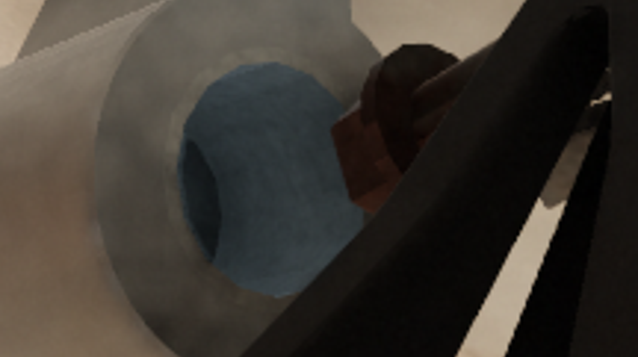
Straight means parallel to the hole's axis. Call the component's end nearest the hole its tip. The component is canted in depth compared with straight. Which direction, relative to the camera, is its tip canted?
Toward the camera

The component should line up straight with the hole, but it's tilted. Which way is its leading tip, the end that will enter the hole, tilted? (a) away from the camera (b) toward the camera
b

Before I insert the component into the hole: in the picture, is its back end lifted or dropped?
Lifted

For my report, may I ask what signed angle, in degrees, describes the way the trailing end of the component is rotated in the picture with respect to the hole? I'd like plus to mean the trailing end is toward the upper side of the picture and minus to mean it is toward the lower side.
+12°

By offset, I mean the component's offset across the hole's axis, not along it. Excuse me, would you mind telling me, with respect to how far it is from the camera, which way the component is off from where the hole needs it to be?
Too far from the camera

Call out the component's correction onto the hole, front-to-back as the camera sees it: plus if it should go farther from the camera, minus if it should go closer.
-11.9 mm
